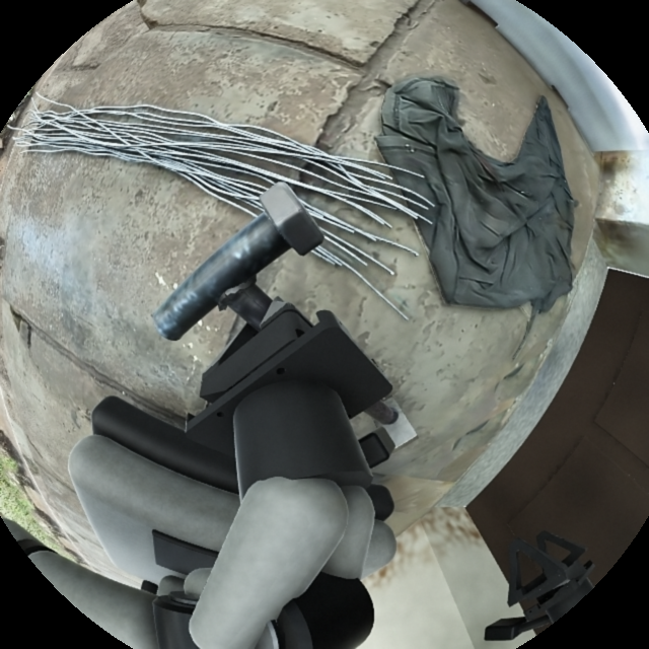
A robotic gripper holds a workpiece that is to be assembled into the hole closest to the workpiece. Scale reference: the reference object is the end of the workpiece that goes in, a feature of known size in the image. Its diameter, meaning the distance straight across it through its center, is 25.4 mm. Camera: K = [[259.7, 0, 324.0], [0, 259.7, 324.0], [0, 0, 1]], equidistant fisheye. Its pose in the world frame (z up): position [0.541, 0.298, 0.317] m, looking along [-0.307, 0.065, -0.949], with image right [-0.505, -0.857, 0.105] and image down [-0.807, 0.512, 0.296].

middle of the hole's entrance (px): [389, 415]
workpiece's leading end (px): [385, 416]
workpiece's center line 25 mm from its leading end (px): [378, 410]
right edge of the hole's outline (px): [398, 413]
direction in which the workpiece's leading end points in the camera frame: [0.55, 0.57, 0.61]
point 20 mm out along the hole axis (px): [386, 411]
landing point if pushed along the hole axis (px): [387, 418]
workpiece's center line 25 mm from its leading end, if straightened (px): [381, 410]
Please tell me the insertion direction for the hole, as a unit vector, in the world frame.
[-0.89, 0.00, -0.45]
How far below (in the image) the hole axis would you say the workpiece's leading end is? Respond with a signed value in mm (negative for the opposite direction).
3
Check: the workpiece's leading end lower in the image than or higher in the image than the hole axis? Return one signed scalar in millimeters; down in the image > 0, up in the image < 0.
3
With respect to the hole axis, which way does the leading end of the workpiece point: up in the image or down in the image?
down
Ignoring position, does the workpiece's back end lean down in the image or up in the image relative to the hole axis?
up
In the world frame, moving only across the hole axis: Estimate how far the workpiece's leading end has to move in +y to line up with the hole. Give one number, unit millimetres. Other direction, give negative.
-5
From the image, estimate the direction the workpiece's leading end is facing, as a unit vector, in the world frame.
[-0.92, -0.13, -0.36]
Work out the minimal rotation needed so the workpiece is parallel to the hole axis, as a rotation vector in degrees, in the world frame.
[4, -6, -7]
